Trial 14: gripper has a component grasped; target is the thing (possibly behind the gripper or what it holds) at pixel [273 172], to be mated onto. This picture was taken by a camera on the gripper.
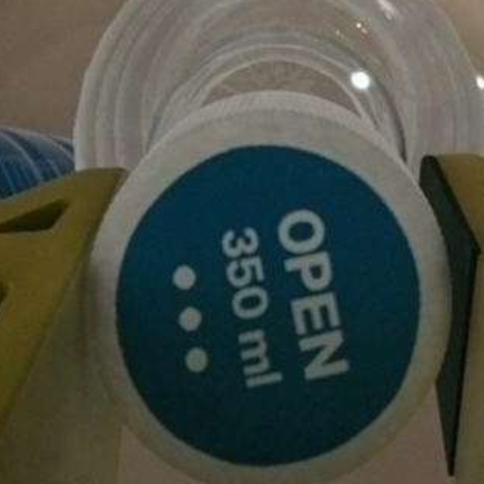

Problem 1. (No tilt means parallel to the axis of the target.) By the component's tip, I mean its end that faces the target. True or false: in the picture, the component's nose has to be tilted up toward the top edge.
False

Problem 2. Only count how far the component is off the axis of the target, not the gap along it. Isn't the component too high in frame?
No

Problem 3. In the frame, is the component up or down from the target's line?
It's down from the line in the frame.

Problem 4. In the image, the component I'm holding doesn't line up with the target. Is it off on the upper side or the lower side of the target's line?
lower
